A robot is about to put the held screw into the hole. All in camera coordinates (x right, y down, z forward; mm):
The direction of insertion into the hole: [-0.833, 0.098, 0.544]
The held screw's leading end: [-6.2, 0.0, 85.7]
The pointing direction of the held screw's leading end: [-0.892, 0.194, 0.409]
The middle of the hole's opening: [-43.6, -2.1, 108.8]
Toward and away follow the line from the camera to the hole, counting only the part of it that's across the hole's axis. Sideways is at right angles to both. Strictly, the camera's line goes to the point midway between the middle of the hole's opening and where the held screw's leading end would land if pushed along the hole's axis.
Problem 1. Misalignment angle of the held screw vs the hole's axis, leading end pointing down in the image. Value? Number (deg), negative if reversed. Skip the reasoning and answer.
5
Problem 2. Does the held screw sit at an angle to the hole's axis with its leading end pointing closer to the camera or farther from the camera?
Closer
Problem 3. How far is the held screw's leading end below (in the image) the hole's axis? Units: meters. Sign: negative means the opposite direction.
0.0065
